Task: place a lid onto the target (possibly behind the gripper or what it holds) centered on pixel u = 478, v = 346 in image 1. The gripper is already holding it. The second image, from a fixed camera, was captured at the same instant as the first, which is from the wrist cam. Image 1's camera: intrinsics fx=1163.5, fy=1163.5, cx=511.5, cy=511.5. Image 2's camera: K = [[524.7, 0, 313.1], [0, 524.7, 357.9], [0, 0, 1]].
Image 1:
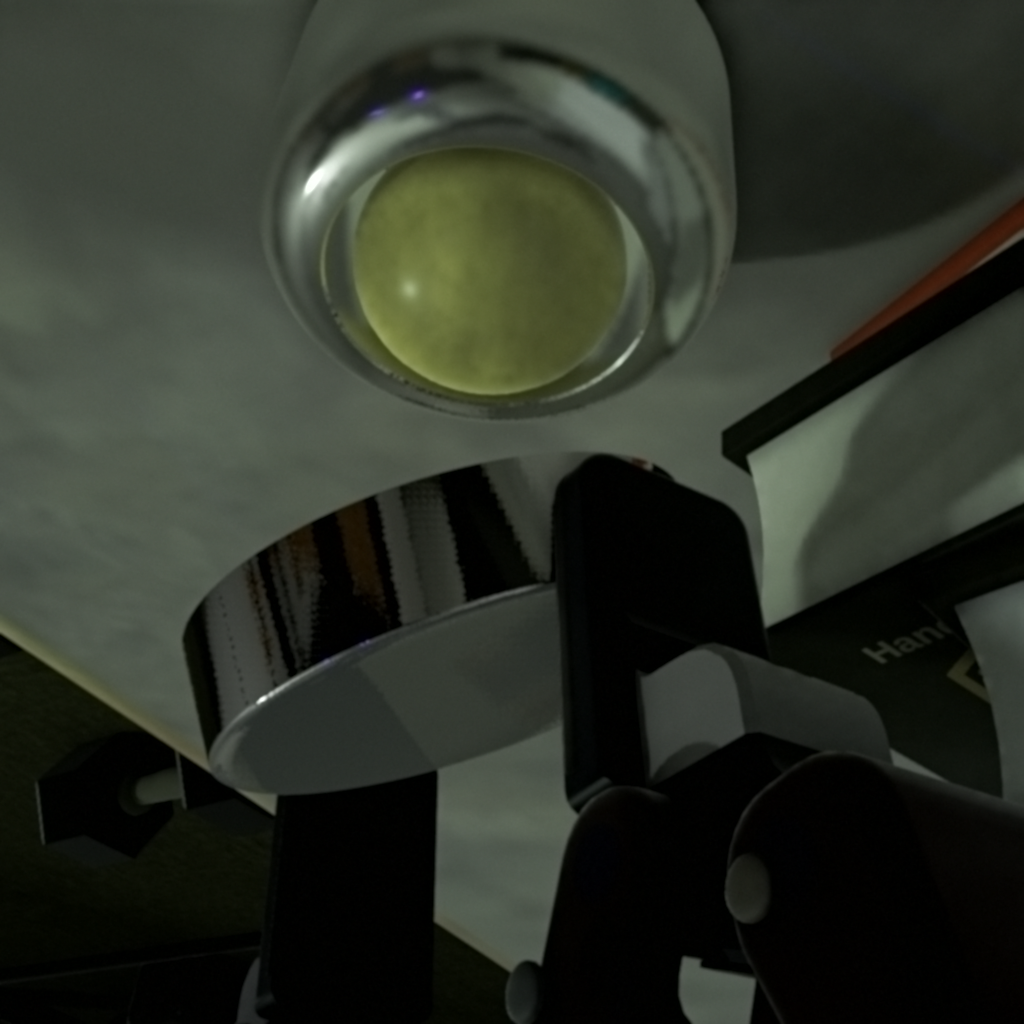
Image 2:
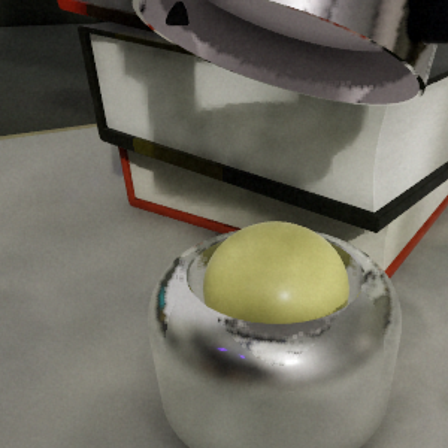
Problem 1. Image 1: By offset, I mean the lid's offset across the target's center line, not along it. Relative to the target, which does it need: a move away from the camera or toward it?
toward
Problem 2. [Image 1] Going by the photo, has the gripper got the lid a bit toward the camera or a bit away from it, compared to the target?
A bit away from the camera, 1.6 mm.
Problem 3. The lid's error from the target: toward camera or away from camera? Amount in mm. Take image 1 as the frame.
Away from camera, 1.6 mm.
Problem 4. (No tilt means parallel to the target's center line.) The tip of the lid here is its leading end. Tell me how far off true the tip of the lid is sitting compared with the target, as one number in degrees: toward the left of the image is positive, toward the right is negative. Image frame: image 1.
25°
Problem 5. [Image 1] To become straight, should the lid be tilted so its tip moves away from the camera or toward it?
It should be tilted so its tip moves away from the camera.
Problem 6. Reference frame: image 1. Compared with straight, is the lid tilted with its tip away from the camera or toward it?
It's tilted with its tip toward the camera.
